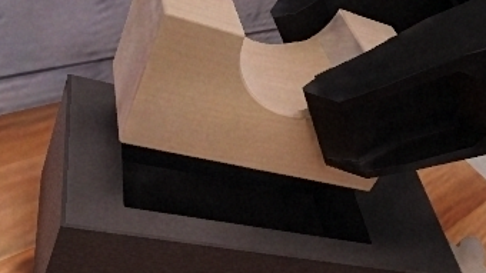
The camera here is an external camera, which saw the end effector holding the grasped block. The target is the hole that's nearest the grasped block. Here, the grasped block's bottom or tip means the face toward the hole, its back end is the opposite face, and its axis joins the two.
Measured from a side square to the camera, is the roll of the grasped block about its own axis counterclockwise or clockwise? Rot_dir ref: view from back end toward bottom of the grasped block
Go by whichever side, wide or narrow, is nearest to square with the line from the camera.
counterclockwise
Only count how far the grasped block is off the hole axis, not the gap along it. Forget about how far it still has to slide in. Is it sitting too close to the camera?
Yes
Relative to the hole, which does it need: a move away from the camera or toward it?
away
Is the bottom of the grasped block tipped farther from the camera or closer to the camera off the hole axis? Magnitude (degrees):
closer, 5°
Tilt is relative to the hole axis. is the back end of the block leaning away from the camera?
yes
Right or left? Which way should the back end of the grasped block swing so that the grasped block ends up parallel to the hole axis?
right
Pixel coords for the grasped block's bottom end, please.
(243, 129)
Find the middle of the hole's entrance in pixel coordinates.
(248, 177)
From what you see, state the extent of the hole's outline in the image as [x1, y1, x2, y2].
[120, 107, 372, 244]
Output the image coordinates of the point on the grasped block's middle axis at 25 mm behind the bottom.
(288, 37)
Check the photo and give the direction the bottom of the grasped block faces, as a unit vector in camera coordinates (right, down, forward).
[-0.40, 0.71, 0.58]
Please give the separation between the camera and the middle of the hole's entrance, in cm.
16.1 cm
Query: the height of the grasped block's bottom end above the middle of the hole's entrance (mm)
13.7 mm
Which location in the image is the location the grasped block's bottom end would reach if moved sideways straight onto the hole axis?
(270, 138)
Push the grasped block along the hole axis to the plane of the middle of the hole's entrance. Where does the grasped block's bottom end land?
(221, 169)
